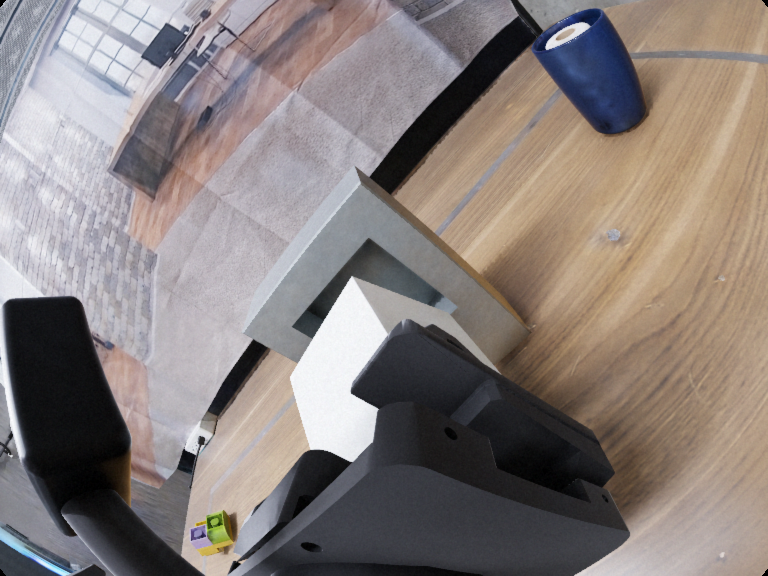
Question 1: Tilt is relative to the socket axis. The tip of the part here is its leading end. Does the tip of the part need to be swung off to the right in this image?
Yes.
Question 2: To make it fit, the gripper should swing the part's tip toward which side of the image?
Right
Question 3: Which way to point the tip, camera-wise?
Away from the camera.
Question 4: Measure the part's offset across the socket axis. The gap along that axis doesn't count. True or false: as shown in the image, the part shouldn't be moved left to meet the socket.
True
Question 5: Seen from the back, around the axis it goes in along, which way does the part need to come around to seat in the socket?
Clockwise
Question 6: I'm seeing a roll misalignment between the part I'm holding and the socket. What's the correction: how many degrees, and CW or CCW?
7.8° CW
